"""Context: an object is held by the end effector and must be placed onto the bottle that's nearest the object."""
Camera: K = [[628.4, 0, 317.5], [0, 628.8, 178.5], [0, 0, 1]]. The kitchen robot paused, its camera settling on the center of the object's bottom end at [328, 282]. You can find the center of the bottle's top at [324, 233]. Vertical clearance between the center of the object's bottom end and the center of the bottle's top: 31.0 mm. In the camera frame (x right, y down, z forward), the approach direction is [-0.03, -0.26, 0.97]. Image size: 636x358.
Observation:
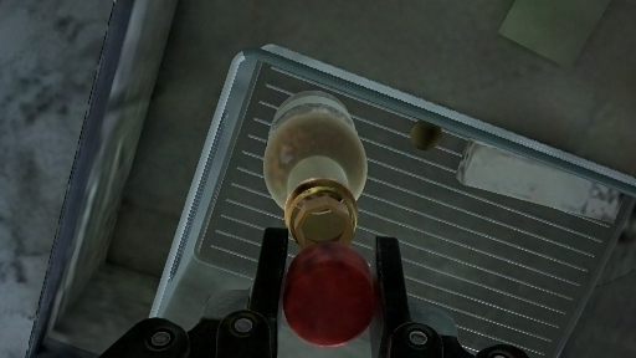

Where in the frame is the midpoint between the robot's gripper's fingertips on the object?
[328, 256]
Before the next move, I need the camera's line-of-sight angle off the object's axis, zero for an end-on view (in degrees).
25.3
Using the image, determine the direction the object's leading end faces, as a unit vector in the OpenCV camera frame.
[-0.01, -0.27, 0.96]
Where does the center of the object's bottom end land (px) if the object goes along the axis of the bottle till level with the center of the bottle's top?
[324, 243]
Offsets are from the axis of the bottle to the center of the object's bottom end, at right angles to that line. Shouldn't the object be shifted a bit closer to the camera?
Yes
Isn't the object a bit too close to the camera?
No
